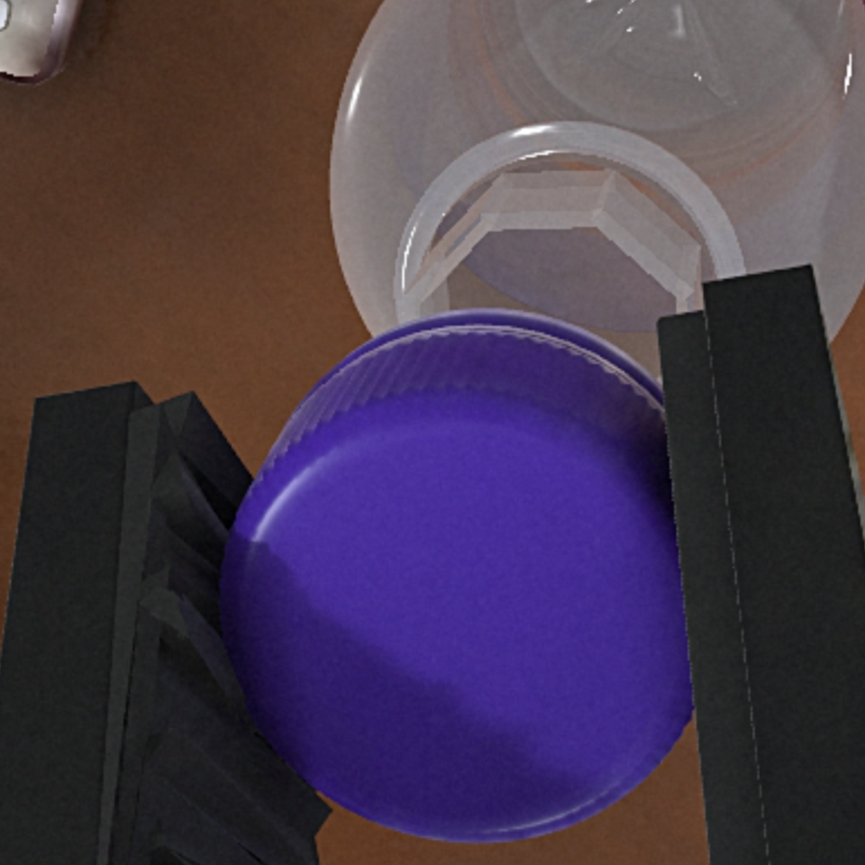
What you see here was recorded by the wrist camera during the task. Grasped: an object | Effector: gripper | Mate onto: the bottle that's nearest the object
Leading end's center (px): [494, 518]
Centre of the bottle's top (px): [550, 353]
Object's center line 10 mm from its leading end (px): [474, 584]
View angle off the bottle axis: 20 degrees
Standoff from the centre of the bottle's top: 27.5 mm
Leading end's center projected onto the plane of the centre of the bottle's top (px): [539, 379]
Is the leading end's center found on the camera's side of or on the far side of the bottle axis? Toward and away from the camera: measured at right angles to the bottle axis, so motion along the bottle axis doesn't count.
Far side
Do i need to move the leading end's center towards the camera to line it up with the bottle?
Yes
